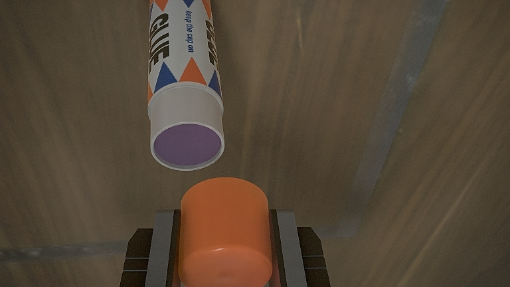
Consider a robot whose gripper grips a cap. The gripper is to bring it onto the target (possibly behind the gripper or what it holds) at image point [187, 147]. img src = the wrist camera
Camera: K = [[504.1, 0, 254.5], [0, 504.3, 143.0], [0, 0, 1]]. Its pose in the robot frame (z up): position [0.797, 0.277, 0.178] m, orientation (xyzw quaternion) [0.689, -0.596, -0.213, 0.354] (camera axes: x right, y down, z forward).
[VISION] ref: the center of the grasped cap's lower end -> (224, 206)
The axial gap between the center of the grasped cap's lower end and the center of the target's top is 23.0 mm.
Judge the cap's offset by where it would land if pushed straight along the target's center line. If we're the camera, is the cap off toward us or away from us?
away from us
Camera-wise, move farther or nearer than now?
Nearer
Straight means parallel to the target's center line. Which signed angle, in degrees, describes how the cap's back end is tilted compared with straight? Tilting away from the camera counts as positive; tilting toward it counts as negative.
-5°
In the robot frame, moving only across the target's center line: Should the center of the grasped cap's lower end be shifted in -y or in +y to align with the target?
+y
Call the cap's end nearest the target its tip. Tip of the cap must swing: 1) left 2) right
1
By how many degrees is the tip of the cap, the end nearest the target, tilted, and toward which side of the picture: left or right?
4° to the right
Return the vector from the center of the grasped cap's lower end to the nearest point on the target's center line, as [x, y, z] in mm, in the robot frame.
[1.0, 10.6, 0.0]
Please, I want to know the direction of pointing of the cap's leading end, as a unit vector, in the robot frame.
[-0.07, -0.08, -0.99]
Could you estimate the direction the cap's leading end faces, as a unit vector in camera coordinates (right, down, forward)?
[-0.06, -0.69, 0.72]
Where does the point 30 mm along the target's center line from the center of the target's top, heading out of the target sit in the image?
(192, 223)
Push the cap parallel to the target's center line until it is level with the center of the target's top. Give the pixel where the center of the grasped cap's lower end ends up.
(218, 151)
